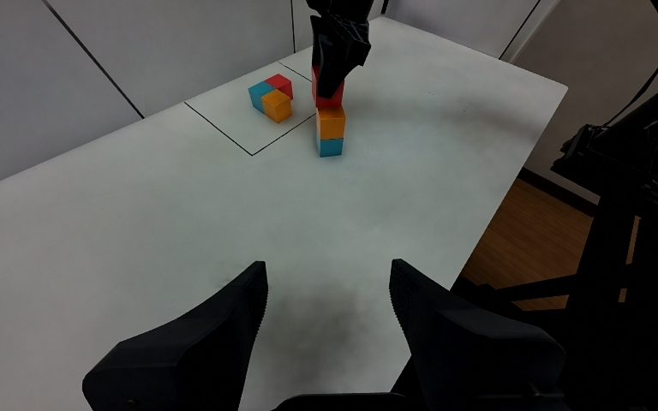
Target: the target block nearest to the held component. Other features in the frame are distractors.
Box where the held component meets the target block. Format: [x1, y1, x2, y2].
[270, 60, 370, 160]
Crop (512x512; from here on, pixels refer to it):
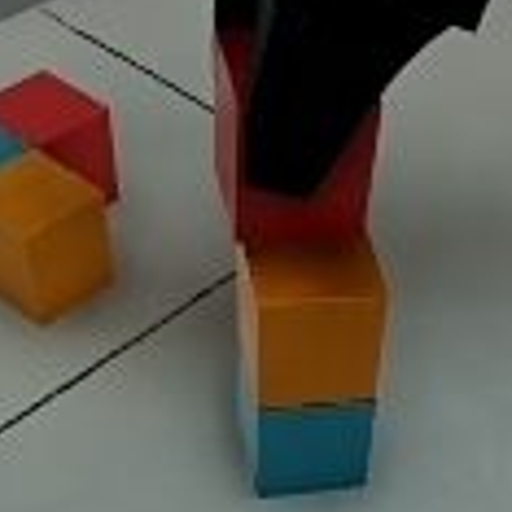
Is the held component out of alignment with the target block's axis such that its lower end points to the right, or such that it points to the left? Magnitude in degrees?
2.5 deg left
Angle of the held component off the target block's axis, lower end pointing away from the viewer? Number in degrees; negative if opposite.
-1.5
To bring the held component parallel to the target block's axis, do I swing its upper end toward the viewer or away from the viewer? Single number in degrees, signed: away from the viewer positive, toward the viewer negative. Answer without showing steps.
-1.5
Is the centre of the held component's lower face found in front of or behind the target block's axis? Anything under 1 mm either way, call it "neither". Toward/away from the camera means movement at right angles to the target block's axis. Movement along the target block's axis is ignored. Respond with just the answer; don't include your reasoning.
behind
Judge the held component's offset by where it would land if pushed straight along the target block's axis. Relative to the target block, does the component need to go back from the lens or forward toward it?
Forward toward the lens, 20.7 mm.
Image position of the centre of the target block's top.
[311, 256]
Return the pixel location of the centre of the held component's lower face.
[287, 202]
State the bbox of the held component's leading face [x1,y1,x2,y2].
[213, 165, 363, 244]
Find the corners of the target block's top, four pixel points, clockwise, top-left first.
[236, 220], [362, 211], [390, 294], [256, 305]
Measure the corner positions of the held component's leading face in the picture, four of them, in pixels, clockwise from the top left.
[213, 167], [336, 165], [363, 239], [233, 244]
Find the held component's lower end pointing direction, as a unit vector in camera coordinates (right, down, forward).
[-0.09, 0.52, 0.85]
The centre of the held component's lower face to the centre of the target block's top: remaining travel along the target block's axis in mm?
3.6 mm
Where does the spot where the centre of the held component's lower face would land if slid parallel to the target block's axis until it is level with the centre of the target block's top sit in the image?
[286, 213]
